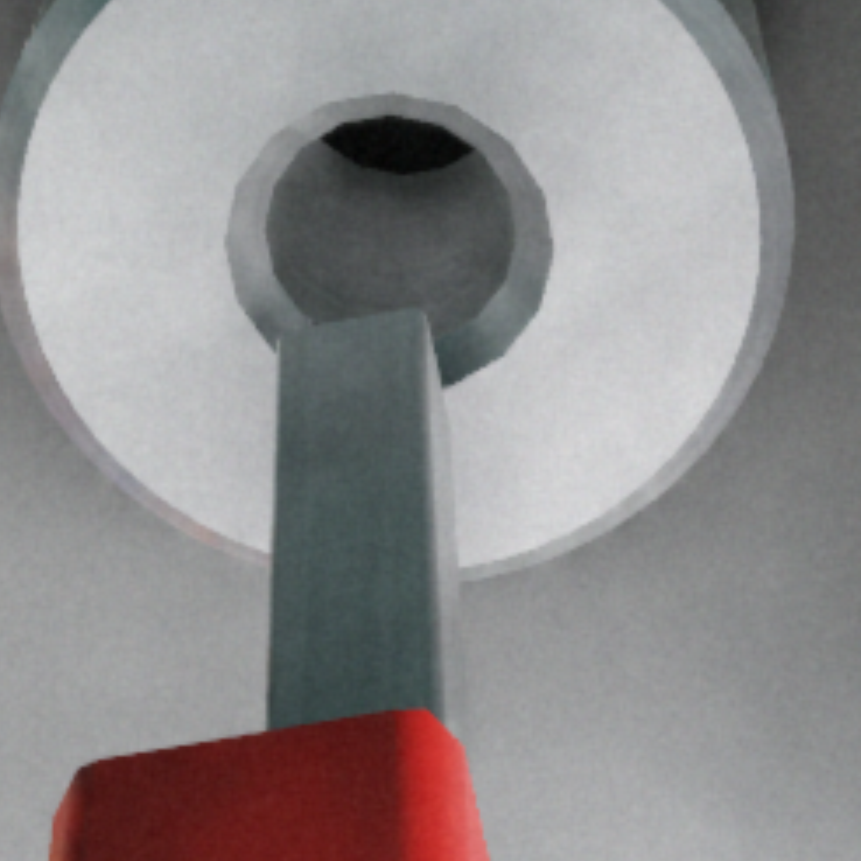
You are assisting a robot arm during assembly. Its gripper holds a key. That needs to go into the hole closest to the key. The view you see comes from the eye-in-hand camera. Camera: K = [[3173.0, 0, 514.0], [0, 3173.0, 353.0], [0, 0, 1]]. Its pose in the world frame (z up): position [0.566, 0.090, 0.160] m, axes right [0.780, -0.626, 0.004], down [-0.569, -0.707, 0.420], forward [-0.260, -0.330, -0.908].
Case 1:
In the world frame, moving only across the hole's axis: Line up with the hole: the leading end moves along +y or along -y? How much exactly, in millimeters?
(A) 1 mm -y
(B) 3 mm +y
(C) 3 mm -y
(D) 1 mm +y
B
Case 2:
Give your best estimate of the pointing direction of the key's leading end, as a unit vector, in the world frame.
[0.03, 0.11, -0.99]
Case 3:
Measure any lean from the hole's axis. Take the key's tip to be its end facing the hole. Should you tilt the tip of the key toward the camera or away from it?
away
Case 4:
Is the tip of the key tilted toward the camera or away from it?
toward
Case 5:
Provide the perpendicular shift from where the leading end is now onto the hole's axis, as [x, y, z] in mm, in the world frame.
[4.2, 3.3, 0.0]
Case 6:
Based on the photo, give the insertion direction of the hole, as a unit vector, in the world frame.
[0.00, 0.00, -1.00]
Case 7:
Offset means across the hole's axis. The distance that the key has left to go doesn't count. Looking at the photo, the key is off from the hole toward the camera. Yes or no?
No
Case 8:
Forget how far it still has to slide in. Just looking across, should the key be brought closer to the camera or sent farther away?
closer
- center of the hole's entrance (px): (389, 247)
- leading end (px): (363, 377)
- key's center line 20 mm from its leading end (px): (367, 594)
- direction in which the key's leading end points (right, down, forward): [-0.05, -0.51, 0.86]
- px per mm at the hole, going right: 18.6
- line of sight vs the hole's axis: 23.0 degrees
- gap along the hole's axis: 5 mm
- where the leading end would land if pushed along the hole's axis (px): (367, 335)
